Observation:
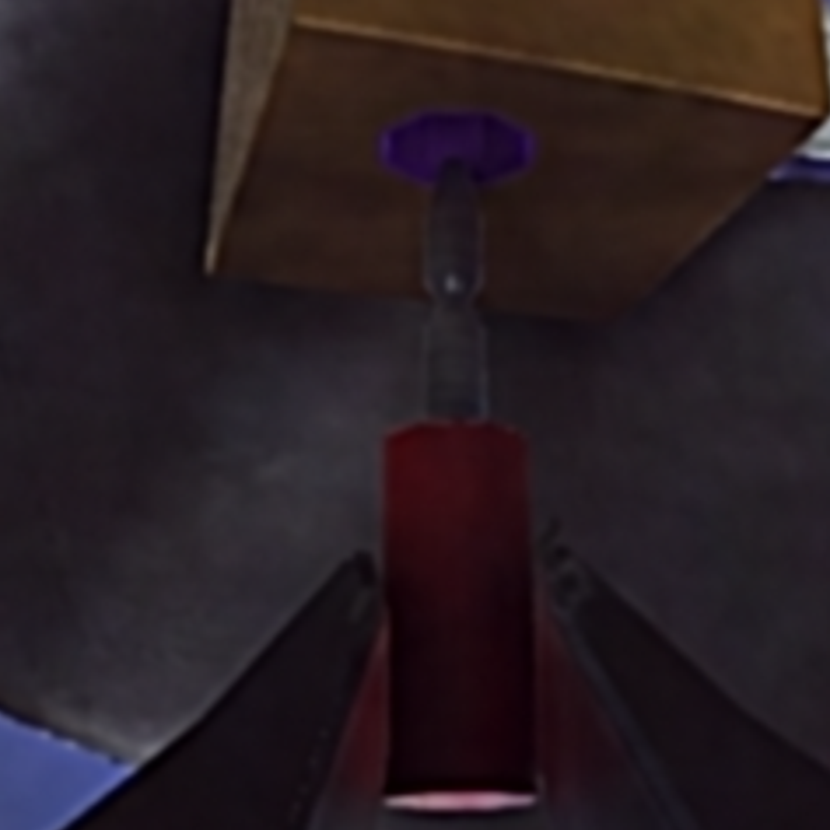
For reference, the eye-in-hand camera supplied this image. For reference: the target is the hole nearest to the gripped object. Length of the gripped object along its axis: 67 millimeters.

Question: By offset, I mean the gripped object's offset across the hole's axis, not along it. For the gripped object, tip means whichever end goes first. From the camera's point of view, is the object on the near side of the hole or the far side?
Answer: The near side.
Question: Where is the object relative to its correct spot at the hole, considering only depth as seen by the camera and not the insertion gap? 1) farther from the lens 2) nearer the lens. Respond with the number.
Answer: 2
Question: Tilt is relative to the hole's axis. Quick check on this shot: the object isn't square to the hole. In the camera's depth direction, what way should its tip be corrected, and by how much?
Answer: Toward the camera, 3°
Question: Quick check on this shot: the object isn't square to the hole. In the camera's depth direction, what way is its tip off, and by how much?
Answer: Away from the camera, 3°
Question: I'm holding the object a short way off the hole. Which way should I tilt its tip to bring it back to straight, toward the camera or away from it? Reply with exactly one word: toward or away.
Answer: toward
